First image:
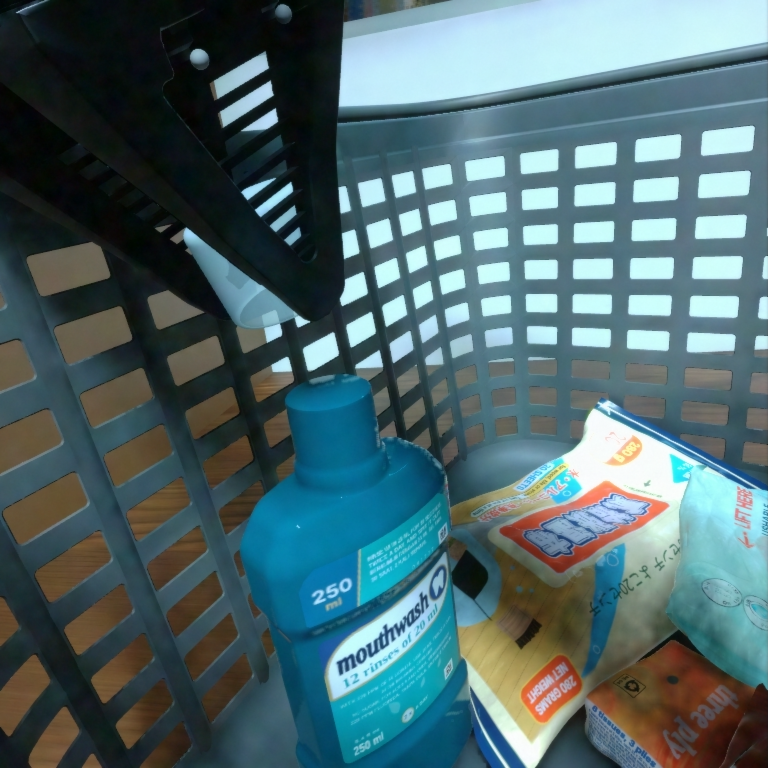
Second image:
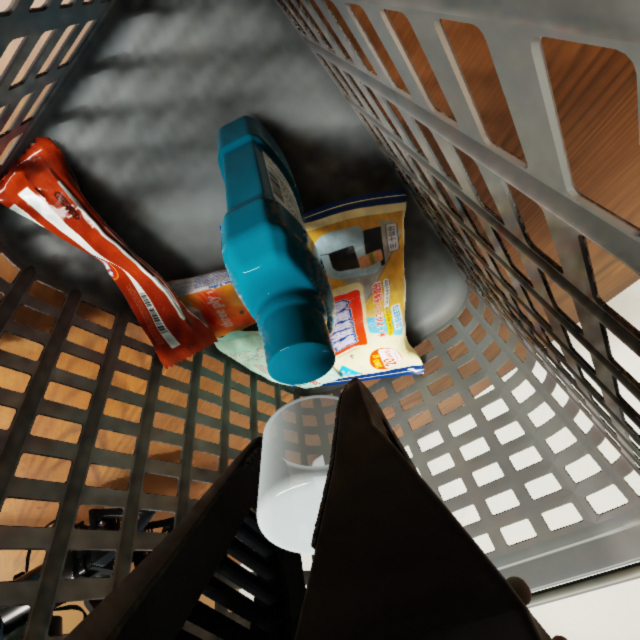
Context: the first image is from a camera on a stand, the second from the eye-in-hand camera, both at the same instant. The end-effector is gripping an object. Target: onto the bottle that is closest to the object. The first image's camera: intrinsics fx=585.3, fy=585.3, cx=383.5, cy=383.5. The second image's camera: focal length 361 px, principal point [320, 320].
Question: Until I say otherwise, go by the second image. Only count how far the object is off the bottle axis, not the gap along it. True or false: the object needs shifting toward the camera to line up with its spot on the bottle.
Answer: False
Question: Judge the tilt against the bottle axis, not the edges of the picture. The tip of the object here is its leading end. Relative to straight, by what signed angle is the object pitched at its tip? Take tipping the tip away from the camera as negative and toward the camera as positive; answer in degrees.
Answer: -17°
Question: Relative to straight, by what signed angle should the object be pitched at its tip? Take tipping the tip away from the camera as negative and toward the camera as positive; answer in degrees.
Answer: +17°
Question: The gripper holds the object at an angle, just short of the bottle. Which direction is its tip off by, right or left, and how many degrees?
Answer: Right, 5 degrees
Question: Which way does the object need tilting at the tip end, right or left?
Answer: Left
